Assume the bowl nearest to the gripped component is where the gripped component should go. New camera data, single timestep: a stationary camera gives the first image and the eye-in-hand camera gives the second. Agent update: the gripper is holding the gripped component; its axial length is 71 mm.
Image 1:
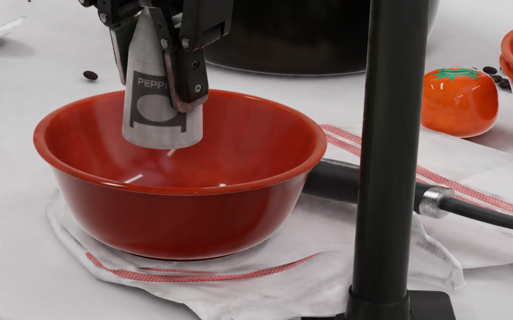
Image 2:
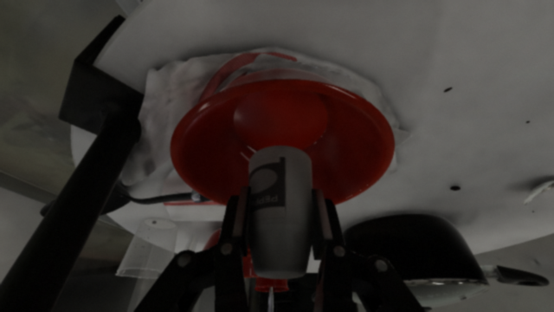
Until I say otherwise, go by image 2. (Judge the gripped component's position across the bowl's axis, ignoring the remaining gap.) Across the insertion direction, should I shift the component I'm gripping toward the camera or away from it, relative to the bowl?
I should shift it away from the camera.
